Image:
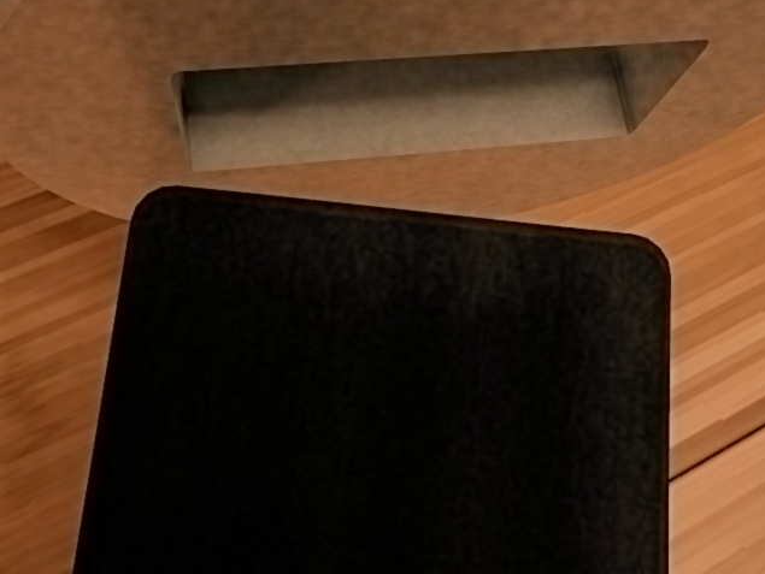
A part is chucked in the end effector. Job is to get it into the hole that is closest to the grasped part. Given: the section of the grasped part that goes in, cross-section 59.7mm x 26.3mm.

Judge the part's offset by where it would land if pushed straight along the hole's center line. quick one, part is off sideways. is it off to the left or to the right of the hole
to the left

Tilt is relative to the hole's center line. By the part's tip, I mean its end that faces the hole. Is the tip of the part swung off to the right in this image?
Yes.

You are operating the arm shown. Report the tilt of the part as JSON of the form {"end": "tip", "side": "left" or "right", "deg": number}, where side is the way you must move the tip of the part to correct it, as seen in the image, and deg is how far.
{"end": "tip", "side": "left", "deg": 13}

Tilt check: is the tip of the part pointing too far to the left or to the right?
right

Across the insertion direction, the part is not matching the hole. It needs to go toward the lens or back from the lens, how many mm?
Toward the lens, 4 mm.

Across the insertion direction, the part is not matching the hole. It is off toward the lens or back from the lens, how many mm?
Back from the lens, 4 mm.
